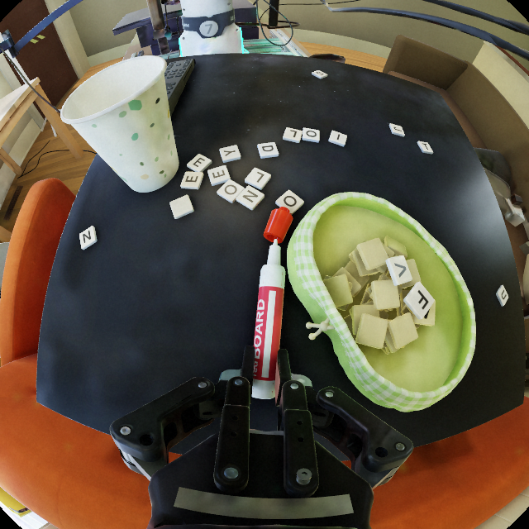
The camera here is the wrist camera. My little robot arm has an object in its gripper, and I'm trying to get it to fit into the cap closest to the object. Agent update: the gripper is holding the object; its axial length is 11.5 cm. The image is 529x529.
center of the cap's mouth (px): [272, 238]
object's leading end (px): [275, 239]
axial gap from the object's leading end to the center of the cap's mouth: 3.0 mm
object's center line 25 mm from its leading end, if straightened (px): [263, 268]

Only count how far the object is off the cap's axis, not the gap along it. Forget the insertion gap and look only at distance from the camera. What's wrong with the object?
Too close to the camera.

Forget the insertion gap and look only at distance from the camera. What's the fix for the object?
Move it away from the camera.

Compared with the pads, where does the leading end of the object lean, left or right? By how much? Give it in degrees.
0°
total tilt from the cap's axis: 16°
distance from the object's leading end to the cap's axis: 7.1 mm
